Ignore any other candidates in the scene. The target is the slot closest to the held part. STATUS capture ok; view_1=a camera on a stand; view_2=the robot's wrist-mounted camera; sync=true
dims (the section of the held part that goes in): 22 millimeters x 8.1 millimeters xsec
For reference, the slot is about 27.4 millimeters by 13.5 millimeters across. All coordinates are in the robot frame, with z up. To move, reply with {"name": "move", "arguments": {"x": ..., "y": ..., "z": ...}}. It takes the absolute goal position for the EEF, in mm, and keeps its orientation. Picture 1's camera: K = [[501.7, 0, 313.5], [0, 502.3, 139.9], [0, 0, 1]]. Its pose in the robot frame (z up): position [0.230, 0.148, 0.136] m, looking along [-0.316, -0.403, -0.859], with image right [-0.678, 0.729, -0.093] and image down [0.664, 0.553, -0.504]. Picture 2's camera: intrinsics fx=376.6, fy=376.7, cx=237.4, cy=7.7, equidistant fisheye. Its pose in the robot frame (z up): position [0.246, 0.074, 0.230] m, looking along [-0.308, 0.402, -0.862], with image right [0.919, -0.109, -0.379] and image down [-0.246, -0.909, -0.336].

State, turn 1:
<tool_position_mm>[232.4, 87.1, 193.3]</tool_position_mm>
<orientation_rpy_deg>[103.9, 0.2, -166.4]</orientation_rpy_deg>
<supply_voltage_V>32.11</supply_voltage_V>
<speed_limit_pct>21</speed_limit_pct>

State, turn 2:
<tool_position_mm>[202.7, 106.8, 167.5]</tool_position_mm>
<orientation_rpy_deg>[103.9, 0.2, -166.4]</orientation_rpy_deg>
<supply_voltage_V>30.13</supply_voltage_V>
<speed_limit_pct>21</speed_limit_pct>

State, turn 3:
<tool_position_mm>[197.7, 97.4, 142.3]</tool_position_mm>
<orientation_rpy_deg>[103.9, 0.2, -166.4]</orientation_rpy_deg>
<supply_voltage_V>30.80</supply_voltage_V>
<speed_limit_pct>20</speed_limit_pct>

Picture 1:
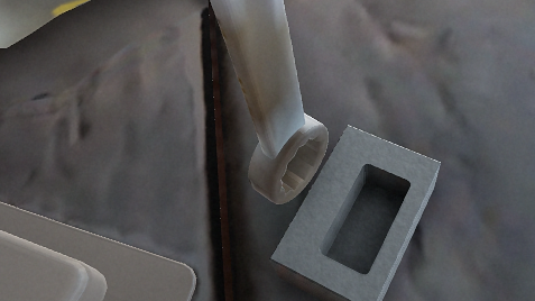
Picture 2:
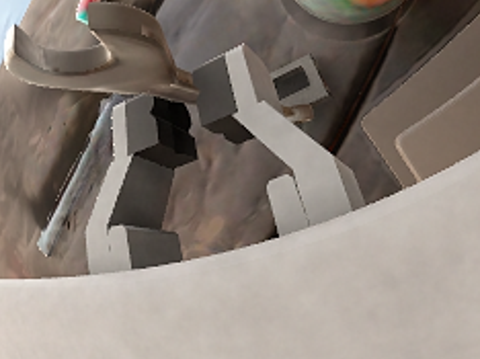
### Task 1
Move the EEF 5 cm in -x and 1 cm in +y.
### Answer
{"name": "move", "arguments": {"x": 147.7, "y": 107.4, "z": 142.3}}
